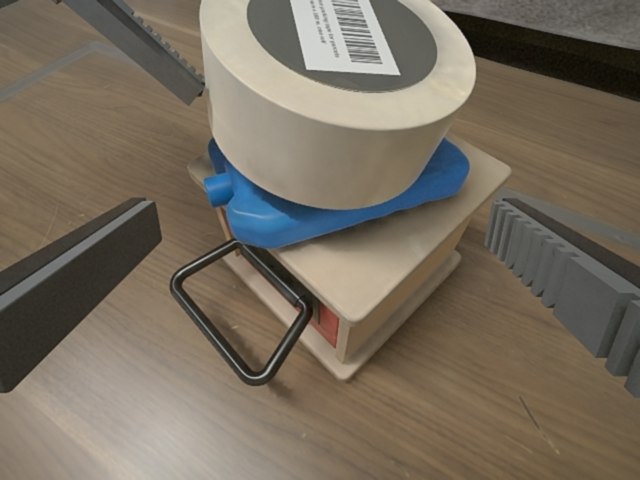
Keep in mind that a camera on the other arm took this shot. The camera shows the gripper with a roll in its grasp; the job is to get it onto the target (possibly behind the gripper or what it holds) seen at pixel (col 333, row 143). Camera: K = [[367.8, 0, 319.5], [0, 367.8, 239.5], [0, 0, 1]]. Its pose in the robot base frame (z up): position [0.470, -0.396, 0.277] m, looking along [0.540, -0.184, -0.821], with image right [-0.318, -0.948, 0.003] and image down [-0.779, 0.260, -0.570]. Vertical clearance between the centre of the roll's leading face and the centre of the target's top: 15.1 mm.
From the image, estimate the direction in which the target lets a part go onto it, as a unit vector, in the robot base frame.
[0.00, 0.00, -1.00]

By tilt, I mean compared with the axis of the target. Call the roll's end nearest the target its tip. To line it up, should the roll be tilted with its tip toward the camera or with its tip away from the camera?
Tilt it 3° with its tip toward the camera.

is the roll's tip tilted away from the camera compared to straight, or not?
yes

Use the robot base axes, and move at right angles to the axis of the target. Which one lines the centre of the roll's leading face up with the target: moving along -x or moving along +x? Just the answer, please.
-x

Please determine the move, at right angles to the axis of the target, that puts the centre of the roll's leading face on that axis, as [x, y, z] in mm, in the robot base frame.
[-3.9, -4.9, 0.0]

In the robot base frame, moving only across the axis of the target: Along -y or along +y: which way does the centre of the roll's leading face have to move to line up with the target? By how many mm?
4.9 mm -y

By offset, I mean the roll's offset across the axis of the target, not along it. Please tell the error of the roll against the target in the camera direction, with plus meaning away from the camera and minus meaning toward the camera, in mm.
+2.0 mm

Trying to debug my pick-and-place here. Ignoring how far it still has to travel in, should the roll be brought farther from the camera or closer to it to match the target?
Closer

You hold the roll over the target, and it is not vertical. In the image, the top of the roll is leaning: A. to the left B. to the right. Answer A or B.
B

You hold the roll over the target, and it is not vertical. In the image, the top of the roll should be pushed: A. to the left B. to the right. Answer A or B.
A

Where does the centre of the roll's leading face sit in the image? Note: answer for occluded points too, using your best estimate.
[323, 117]

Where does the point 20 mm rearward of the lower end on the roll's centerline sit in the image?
[331, 85]

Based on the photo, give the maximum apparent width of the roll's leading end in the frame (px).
224

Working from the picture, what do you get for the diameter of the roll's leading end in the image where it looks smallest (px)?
154

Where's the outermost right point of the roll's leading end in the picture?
[429, 136]

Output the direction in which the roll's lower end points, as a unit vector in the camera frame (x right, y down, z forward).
[-0.18, 0.51, 0.84]

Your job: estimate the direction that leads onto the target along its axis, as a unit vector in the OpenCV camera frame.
[0.00, 0.57, 0.82]

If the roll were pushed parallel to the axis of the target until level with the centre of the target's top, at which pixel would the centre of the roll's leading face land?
[323, 140]
